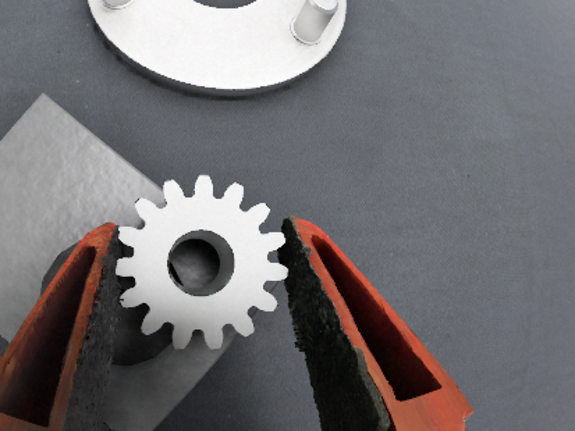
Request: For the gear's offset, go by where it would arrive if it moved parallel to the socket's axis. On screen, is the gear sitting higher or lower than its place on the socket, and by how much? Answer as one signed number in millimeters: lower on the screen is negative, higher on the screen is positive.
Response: +14.3 mm
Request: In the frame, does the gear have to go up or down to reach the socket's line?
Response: It has to go down in the frame.
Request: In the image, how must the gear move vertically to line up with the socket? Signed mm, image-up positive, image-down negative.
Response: -14.3 mm
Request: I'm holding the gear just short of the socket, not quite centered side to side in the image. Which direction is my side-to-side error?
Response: Rightward.
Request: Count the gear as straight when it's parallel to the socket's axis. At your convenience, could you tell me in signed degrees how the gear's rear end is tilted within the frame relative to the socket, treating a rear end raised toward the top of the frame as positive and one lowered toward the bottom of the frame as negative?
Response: +2°
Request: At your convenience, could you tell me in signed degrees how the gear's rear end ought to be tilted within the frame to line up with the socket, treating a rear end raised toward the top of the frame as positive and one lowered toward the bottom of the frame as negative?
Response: -2°
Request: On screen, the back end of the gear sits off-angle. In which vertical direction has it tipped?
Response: Up
